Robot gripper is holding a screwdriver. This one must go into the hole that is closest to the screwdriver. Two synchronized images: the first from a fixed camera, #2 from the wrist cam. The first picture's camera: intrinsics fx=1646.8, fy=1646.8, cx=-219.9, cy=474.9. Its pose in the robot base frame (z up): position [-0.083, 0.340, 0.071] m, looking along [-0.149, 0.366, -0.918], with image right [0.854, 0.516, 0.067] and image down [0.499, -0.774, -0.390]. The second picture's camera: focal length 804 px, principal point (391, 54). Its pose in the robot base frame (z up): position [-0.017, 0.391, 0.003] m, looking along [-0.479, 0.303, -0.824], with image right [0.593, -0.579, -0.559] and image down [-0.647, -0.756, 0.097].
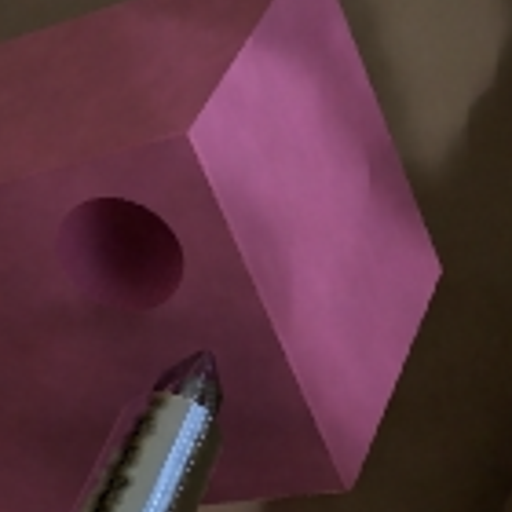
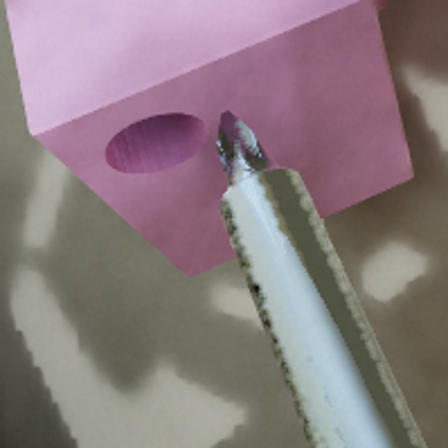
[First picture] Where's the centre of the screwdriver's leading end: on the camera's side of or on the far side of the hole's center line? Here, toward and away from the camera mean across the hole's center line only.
Far side
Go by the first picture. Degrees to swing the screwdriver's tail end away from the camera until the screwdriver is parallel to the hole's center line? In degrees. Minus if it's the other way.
-1.5
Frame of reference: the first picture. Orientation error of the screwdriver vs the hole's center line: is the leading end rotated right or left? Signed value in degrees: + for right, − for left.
-2.6
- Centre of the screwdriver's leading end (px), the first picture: (207, 352)
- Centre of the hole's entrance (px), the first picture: (119, 255)
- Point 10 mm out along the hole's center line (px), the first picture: (80, 315)
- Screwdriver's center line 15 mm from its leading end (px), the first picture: (158, 458)
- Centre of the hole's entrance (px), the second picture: (157, 144)
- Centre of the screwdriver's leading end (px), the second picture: (225, 113)
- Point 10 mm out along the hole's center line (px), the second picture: (177, 213)
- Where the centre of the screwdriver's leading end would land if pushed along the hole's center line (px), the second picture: (216, 87)
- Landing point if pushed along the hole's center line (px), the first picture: (220, 328)
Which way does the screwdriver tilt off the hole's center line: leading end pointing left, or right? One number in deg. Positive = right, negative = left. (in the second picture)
-2.8
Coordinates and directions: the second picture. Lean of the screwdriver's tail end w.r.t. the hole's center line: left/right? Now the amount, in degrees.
Right, 2.8°
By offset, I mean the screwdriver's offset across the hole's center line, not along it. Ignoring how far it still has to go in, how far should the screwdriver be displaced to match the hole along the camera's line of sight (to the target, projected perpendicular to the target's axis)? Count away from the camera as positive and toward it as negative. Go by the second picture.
+8 mm
